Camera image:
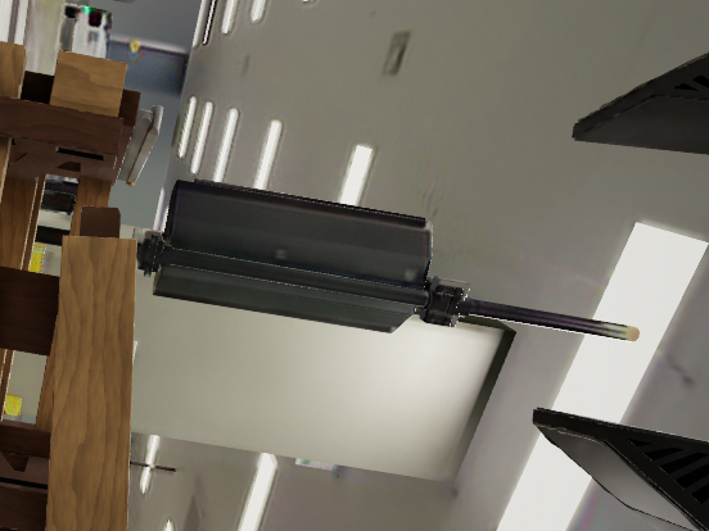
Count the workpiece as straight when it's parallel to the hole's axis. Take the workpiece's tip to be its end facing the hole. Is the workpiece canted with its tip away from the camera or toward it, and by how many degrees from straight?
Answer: Tip away from the camera, 8°

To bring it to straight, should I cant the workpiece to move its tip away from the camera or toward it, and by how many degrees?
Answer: Tip toward the camera, 8°

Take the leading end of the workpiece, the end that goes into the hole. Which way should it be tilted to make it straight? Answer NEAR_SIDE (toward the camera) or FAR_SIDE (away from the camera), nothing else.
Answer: NEAR_SIDE

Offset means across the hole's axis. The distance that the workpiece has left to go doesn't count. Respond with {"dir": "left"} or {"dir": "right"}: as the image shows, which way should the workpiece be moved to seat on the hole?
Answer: {"dir": "left"}

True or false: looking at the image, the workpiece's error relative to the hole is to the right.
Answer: True

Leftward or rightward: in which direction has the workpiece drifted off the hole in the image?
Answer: Rightward

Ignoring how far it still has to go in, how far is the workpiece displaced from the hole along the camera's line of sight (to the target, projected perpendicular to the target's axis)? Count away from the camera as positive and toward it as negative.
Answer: -10 mm

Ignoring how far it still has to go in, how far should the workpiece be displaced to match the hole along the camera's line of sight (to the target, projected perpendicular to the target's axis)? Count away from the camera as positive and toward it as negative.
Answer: +10 mm

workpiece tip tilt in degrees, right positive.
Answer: -7

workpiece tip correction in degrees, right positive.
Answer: 7
